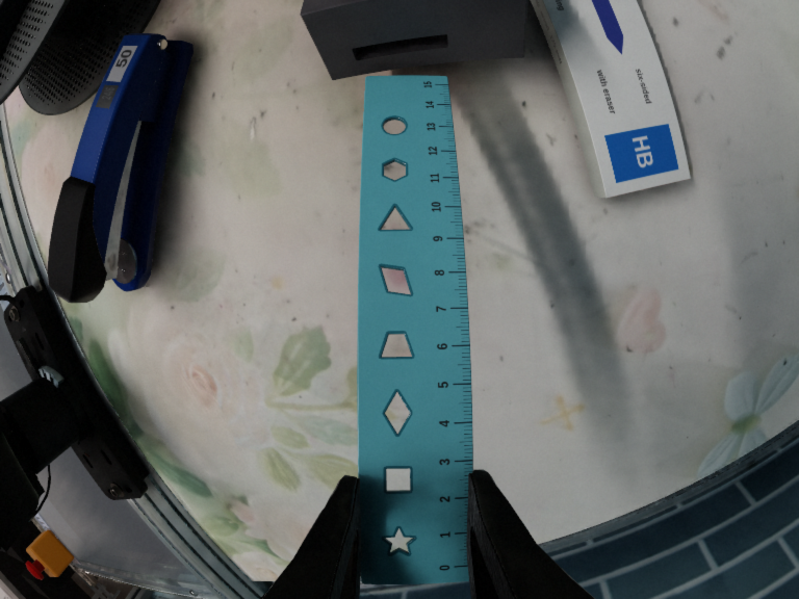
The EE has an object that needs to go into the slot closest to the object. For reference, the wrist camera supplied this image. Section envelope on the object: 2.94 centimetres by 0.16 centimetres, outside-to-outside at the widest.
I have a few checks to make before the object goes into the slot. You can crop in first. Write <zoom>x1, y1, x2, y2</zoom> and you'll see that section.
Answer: <zoom>240, 0, 650, 410</zoom>
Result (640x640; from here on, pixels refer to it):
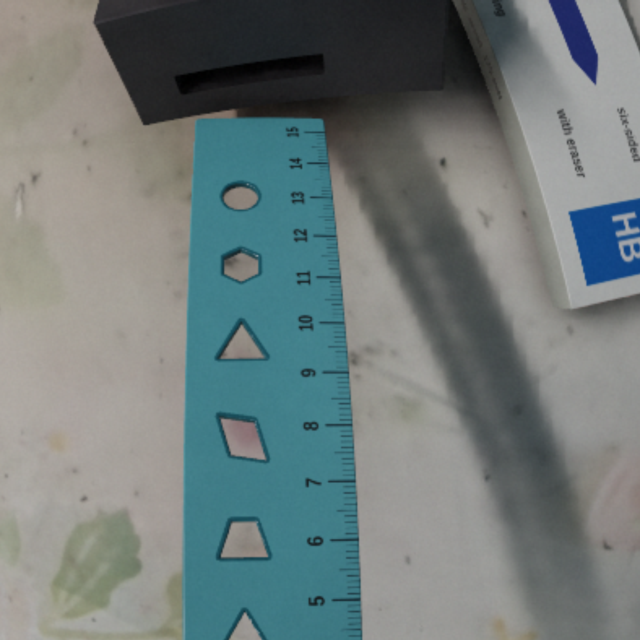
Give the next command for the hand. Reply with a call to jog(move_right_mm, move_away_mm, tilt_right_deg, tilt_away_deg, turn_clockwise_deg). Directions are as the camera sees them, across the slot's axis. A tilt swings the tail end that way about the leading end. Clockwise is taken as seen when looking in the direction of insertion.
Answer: jog(-1.7, -8.2, 1, 0, -11)
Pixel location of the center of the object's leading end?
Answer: (259, 119)
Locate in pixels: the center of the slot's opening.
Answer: (249, 73)
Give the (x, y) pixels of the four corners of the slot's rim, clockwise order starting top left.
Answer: (173, 76), (323, 53), (326, 73), (180, 95)
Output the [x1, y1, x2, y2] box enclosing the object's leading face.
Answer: [195, 118, 323, 123]
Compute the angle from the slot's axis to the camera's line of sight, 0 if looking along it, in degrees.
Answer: 39°
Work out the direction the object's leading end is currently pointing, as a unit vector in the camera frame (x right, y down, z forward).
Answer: [-0.01, -0.97, 0.25]
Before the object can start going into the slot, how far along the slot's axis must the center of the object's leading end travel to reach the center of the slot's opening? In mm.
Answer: 7.8 mm
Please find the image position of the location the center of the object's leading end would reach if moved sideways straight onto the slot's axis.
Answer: (250, 94)
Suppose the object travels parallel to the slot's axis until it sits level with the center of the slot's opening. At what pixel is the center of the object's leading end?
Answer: (258, 98)
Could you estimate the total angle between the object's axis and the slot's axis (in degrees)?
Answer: 1°
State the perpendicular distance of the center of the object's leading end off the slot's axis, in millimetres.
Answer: 8.4 mm
